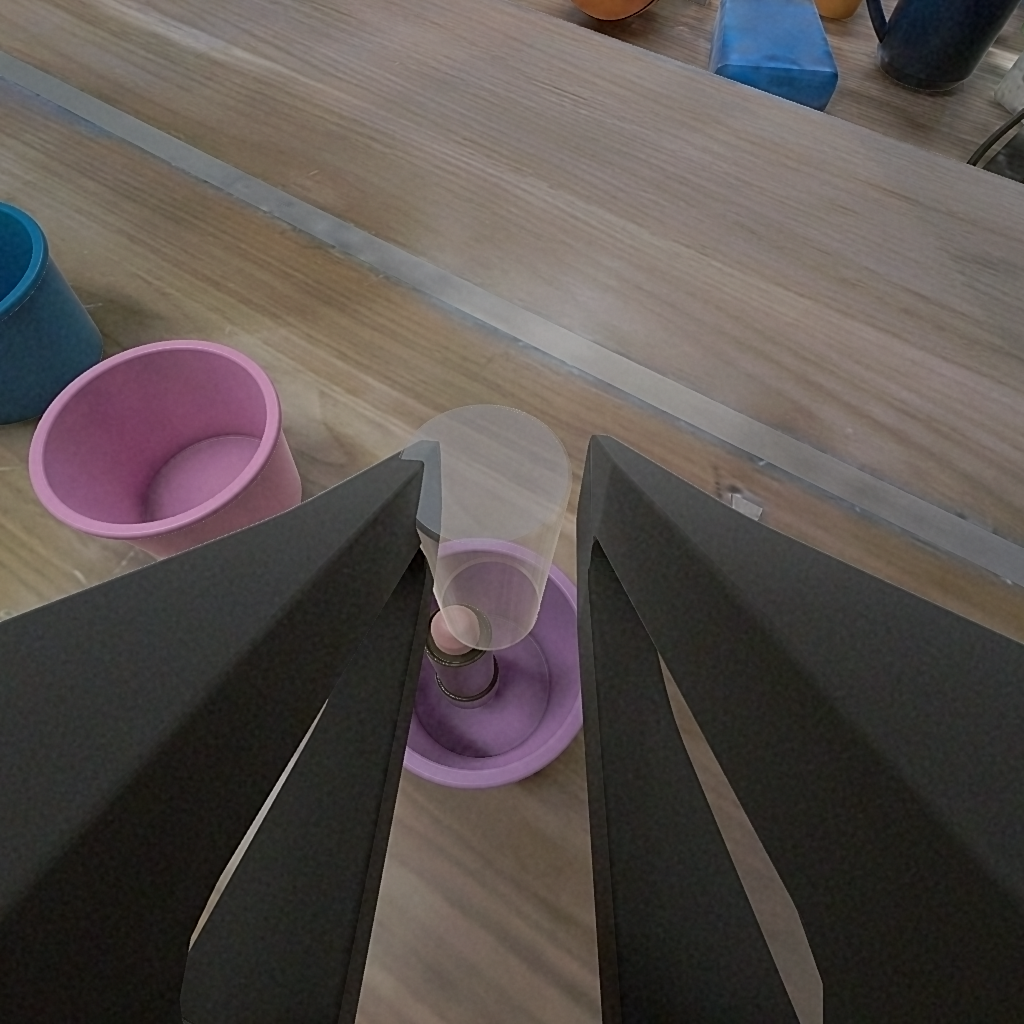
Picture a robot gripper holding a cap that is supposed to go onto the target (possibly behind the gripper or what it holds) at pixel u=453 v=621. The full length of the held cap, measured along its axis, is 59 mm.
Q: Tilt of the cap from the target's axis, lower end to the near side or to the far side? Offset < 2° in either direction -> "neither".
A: far side
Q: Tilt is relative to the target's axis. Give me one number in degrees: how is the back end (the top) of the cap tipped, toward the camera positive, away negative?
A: +3°
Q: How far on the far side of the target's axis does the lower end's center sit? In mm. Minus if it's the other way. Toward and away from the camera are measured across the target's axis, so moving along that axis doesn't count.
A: 1.5
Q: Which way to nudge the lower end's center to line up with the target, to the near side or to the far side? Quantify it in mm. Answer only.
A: 1.5 mm to the near side
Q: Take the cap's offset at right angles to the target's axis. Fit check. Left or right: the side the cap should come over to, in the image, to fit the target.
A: Left
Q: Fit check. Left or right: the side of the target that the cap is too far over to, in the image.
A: Right
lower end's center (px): (490, 604)
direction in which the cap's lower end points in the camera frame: [-0.04, 0.41, 0.91]
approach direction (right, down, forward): [-0.03, 0.45, 0.89]
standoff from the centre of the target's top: 4.2 mm
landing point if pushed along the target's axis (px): (490, 610)
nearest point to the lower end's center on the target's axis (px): (452, 615)
